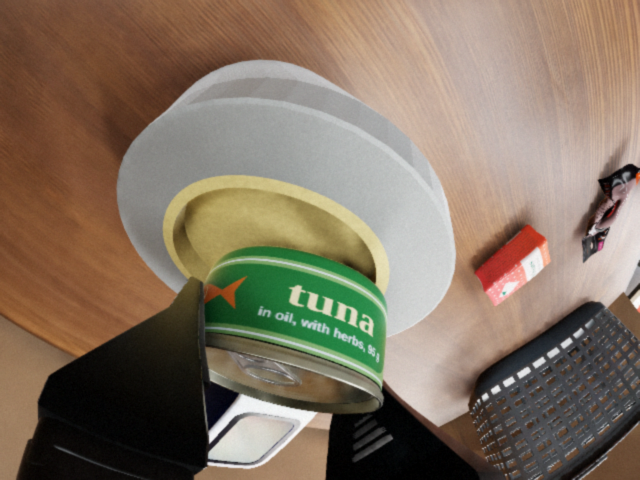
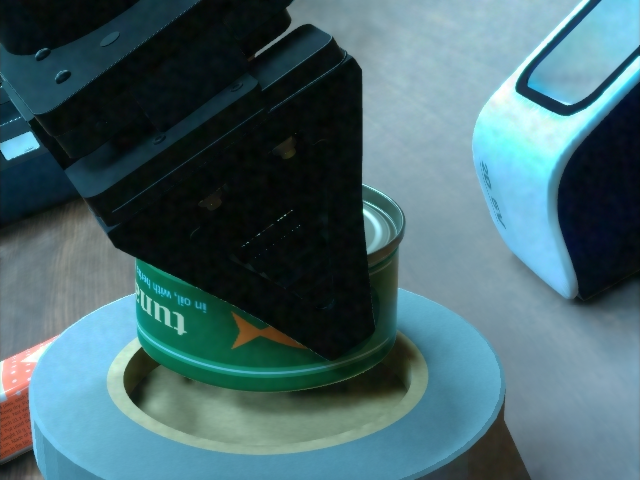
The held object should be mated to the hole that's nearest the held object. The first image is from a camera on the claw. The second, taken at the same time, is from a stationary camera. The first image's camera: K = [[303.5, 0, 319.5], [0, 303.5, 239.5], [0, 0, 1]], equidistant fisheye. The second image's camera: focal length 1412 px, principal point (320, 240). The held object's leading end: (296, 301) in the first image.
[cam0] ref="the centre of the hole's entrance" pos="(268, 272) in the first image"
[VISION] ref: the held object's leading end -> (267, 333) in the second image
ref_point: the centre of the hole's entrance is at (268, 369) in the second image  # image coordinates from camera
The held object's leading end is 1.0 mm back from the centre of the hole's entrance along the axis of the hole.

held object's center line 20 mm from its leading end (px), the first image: (284, 347)
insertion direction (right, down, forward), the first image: [0.17, -0.73, 0.66]
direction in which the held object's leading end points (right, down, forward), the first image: [0.19, -0.74, 0.64]
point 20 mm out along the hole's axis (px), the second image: (266, 303)
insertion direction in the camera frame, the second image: [0.00, 0.91, 0.41]
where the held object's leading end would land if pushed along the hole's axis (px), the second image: (267, 336)
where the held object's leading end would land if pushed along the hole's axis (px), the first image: (297, 299)
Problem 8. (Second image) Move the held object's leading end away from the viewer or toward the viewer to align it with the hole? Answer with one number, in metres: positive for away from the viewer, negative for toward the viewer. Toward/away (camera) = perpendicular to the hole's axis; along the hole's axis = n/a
-0.0189
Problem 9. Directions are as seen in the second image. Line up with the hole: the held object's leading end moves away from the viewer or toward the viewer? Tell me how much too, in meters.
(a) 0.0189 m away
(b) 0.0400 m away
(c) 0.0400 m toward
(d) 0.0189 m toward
d
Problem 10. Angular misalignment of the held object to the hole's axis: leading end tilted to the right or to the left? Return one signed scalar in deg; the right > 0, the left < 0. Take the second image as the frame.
-1
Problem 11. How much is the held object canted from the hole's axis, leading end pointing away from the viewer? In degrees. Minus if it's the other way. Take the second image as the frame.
-1
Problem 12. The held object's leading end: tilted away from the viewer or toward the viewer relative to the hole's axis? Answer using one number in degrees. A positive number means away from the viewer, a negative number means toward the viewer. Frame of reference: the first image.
-2
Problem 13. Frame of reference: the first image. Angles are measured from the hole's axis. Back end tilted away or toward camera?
away
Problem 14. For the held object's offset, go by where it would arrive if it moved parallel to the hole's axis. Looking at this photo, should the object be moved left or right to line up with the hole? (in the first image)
It should be moved left.
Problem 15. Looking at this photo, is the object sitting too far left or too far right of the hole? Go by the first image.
It's sitting too far right.
